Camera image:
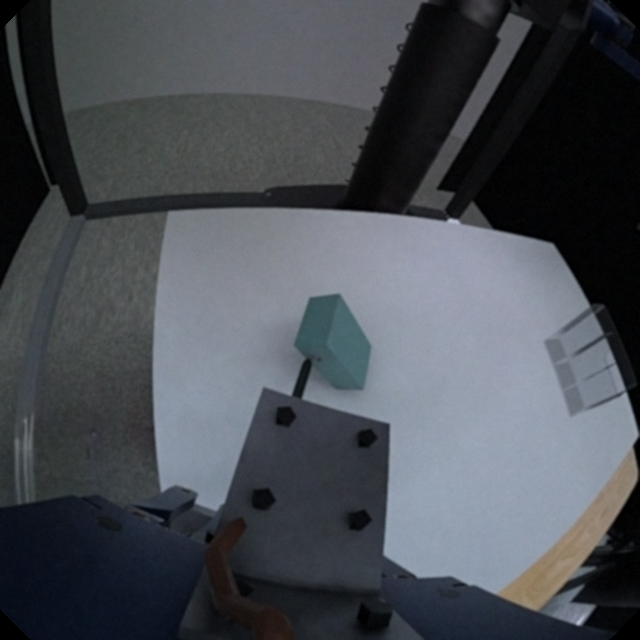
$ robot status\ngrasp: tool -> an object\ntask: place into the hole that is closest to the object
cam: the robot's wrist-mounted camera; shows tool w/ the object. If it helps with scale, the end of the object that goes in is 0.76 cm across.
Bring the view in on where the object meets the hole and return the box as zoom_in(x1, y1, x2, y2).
zoom_in(250, 320, 350, 420)
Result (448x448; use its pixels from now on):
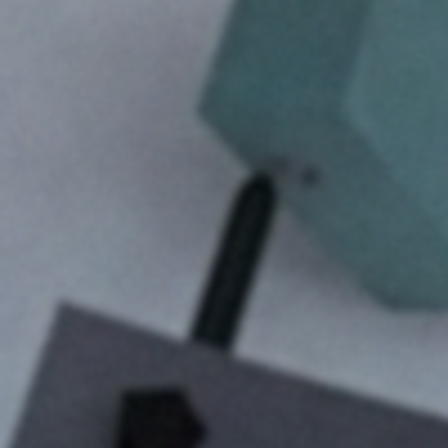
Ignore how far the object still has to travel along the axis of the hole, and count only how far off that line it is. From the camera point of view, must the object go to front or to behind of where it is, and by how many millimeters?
To front, 2.7 mm
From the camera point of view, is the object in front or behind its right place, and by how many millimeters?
Behind, 2.7 mm
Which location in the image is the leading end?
(264, 175)
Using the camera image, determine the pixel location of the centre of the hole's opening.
(292, 172)
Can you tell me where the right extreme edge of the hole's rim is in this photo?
(319, 179)
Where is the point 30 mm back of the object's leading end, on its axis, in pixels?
(213, 333)
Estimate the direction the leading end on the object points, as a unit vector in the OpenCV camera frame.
[0.23, -0.71, 0.67]
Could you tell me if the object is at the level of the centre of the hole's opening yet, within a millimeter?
yes
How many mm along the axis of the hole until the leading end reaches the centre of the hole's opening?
0.6 mm
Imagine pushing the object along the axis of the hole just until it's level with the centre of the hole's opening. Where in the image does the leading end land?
(265, 171)
